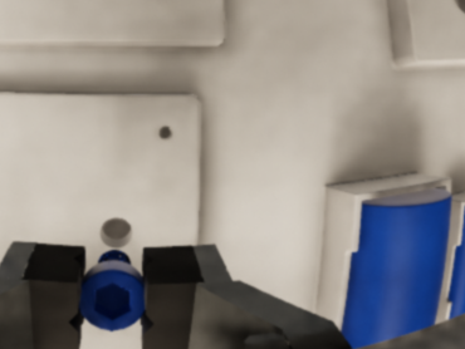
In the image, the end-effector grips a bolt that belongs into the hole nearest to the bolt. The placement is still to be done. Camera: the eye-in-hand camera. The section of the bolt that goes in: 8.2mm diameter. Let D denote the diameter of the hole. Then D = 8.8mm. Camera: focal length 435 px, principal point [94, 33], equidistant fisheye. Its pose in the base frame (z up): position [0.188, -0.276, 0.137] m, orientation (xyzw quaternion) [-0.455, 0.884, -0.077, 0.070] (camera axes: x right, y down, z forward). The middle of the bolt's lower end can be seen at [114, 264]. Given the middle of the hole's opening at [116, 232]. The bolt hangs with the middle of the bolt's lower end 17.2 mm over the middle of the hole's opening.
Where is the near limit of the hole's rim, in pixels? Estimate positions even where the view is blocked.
[116, 217]
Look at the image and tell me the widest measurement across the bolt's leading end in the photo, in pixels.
34
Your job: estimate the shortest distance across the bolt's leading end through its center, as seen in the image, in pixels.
31
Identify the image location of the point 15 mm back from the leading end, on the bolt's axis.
[113, 282]
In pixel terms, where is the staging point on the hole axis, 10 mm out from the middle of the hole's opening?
[116, 242]
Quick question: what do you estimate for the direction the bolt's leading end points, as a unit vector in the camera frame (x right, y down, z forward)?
[0.06, 0.27, 0.96]
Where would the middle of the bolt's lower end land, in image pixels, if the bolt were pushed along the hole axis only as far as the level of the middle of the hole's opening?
[114, 245]
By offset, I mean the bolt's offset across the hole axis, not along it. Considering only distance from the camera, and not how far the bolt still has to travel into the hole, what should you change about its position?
Move it closer to the camera
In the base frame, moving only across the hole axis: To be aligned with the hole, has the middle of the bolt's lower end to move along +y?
no
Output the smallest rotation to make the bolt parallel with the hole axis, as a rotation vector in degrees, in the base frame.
[-2, -3, 0]
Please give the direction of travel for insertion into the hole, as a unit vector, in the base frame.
[0.00, 0.00, -1.00]
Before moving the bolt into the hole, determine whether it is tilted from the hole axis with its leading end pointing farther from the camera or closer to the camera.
farther
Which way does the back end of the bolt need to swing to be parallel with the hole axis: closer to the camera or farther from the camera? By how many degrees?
4 degrees farther
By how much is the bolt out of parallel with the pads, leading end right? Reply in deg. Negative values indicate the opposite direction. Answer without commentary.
0
